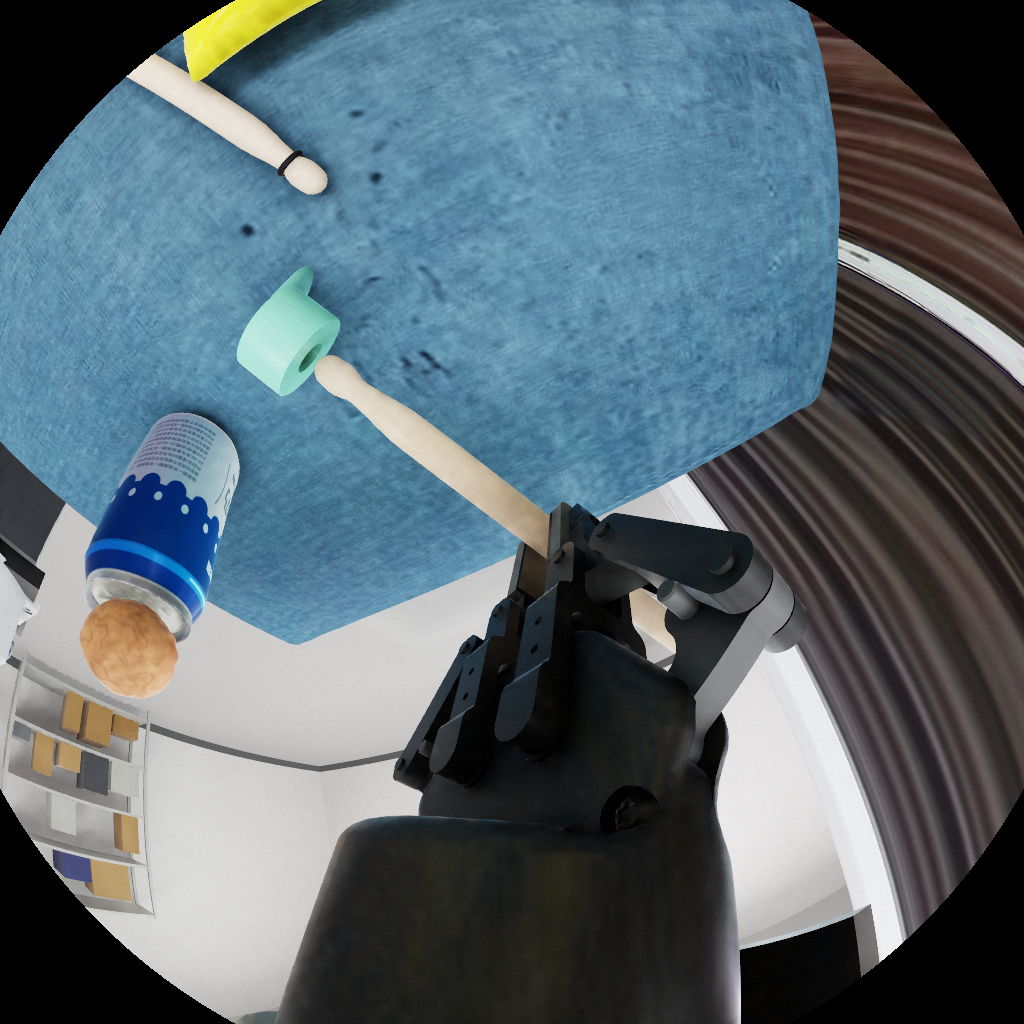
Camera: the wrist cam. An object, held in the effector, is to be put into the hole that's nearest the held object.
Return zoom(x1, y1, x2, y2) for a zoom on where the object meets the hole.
zoom(260, 320, 400, 460)
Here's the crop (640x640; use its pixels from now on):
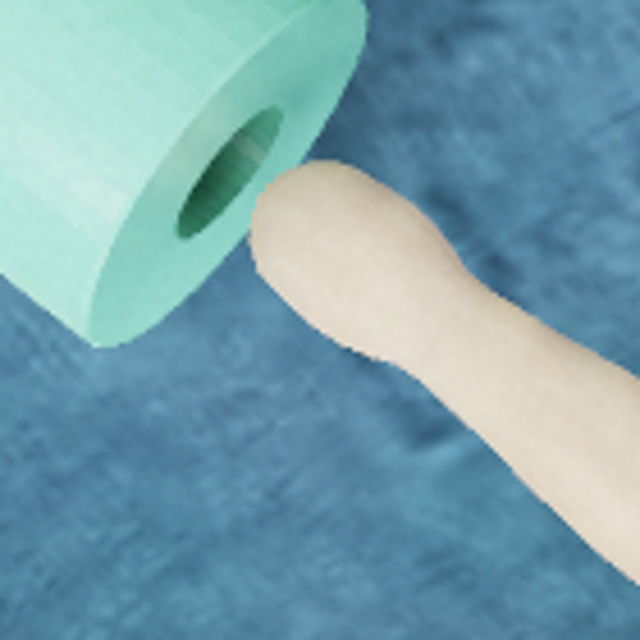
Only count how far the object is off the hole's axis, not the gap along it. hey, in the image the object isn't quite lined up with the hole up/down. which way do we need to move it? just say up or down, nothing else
down
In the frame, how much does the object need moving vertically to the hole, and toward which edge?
0.7 mm, toward the bottom edge
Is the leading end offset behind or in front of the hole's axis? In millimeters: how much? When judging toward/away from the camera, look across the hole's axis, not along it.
1.5 mm behind
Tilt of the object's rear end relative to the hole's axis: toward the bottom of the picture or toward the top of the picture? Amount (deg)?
0 degrees
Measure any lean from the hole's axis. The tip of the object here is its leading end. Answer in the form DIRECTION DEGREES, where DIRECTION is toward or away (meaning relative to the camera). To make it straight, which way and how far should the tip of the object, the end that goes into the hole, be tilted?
toward 8
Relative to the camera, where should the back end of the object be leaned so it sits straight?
Away from the camera
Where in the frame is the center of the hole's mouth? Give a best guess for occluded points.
x=229, y=173
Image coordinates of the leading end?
x=269, y=193
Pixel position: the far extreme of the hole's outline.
x=246, y=185
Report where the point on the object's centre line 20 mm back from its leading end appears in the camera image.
x=437, y=322
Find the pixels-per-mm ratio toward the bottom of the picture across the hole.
11.8
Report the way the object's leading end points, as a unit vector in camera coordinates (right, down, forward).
[-0.78, -0.60, -0.20]
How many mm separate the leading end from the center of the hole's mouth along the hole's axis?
3.7 mm
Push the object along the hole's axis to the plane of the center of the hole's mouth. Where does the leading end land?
x=238, y=169
